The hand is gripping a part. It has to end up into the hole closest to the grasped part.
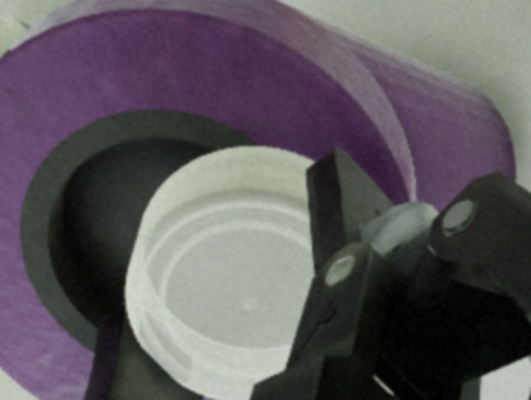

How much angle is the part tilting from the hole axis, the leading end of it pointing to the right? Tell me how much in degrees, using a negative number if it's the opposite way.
-4
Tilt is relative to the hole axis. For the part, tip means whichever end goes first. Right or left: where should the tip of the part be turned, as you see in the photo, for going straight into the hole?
right
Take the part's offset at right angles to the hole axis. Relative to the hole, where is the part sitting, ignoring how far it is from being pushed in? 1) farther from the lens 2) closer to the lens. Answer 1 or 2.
2
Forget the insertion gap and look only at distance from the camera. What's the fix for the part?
Move it away from the camera.
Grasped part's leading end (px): [255, 254]
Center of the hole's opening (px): [168, 252]
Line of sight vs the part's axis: 29°
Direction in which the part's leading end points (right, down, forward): [0.05, -0.50, 0.86]
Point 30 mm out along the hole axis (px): [134, 334]
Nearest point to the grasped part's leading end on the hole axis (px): [162, 266]
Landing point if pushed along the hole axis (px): [259, 241]
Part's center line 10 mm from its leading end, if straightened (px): [248, 280]
